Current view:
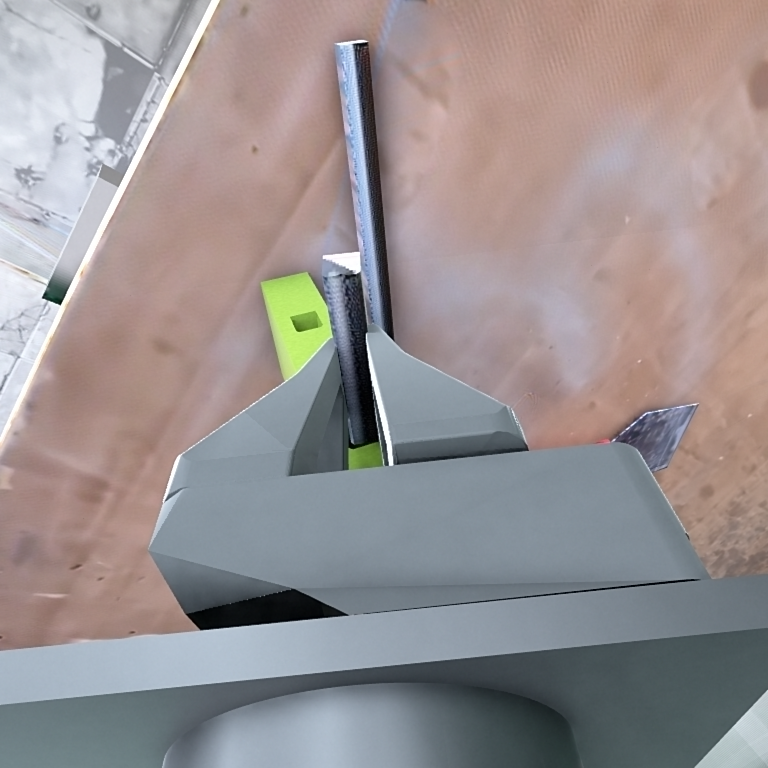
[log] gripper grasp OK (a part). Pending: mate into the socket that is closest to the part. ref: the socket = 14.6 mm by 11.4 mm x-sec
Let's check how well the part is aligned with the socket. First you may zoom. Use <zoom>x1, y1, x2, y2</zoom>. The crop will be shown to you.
<zoom>250, 300, 450, 500</zoom>
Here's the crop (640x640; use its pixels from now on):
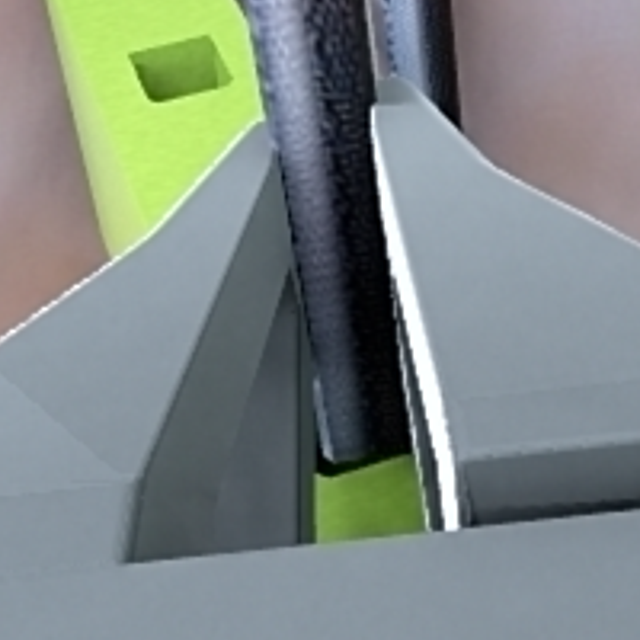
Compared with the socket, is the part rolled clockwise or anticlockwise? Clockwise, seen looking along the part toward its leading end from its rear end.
Clockwise
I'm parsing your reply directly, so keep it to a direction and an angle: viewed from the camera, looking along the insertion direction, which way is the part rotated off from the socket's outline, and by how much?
clockwise 16°
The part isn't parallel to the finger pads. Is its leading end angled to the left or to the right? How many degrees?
0°
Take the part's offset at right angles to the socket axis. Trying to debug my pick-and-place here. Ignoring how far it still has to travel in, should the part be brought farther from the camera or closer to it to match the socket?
Farther
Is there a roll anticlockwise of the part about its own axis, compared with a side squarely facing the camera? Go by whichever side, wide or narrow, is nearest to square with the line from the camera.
No
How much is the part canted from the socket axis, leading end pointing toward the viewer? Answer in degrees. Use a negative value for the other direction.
-1
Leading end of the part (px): (370, 416)
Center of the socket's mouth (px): (351, 417)
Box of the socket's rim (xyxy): [276, 358, 431, 482]
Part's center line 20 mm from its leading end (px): (346, 255)
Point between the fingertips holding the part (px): (335, 157)
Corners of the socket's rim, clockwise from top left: (276, 389), (383, 358), (431, 447), (317, 482)
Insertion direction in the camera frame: [0.08, 0.79, 0.60]
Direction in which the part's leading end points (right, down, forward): [0.08, 0.78, 0.62]
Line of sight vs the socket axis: 48°
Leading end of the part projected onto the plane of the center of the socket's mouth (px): (371, 425)
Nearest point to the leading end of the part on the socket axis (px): (350, 408)
